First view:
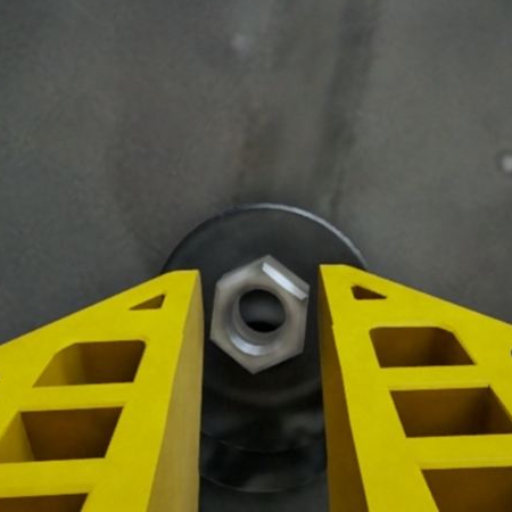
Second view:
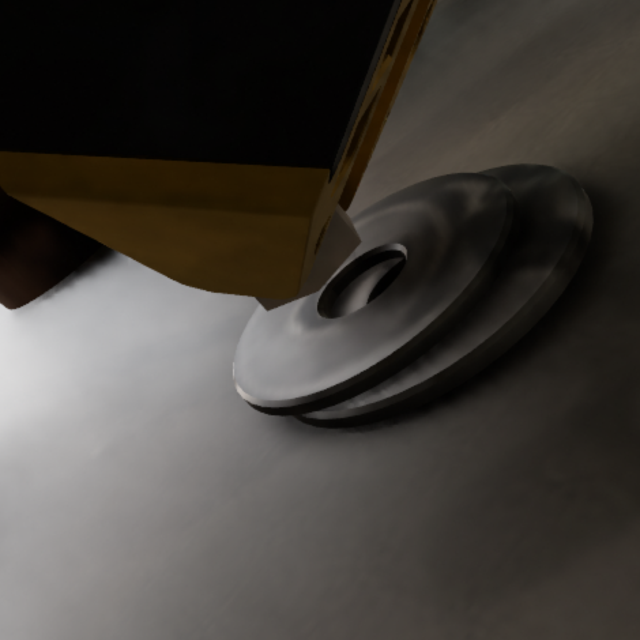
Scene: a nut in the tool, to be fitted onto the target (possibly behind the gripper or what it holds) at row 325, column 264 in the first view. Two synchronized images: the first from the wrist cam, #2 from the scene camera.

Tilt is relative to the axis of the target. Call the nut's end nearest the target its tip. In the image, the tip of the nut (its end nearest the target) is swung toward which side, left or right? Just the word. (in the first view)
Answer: right

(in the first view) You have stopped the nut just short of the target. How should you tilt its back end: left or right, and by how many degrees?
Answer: Right, 1.7°

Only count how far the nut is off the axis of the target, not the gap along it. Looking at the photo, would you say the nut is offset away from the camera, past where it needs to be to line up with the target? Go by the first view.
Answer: No
